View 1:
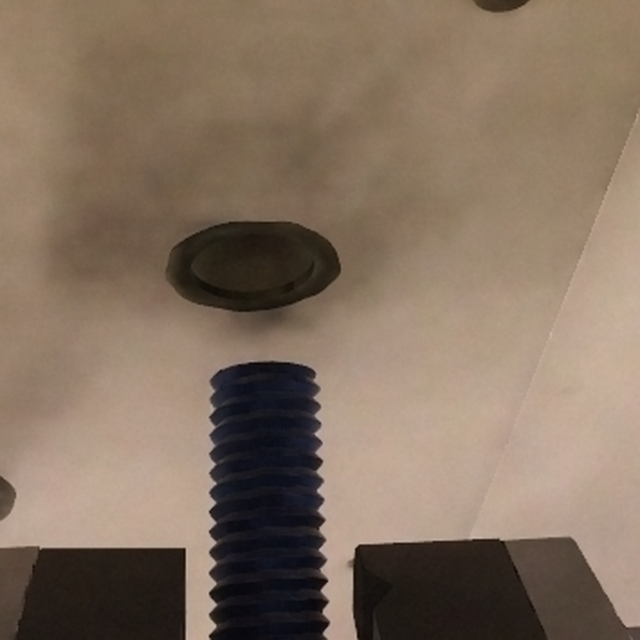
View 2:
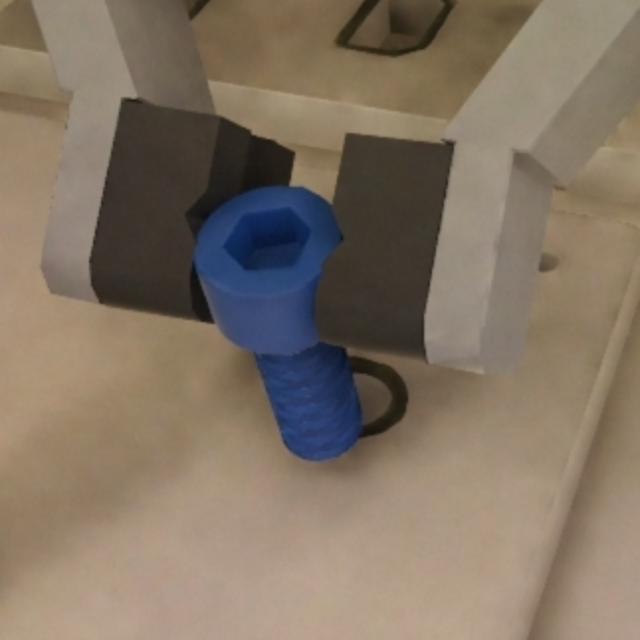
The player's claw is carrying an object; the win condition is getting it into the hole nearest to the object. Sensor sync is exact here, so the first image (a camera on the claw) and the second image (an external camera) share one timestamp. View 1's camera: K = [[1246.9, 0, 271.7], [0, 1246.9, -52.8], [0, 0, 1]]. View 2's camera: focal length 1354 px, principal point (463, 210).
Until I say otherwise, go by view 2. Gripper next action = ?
Tilt the object's rear end 6° right and 10° away from the camera, pivoting on its leading end. Shift the object 2.9 mm right and 8.2 mm away from the camera. Then guide it straight in.
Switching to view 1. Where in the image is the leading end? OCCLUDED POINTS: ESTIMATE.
(264, 376)
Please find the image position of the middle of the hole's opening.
(252, 268)
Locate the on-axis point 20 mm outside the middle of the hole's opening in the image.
(270, 560)
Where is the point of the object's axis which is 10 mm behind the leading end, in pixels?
(268, 522)
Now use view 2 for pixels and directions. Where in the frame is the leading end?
(323, 429)
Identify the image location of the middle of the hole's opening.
(349, 397)
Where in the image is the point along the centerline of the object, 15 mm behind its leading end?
(296, 335)
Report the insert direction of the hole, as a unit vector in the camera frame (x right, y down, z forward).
[0.01, 0.81, 0.59]
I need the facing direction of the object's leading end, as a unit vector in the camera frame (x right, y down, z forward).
[0.09, 0.68, 0.72]
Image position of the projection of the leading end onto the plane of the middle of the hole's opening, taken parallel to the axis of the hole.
(326, 457)
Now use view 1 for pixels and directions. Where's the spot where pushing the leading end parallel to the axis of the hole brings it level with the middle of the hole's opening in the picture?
(261, 327)
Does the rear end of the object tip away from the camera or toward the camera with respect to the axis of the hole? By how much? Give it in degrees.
away, 11°
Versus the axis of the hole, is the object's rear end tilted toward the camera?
no
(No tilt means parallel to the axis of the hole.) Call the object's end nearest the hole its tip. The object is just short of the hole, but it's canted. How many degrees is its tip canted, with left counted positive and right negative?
-2°
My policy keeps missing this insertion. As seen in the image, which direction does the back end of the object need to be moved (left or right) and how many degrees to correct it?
Right, 2 degrees
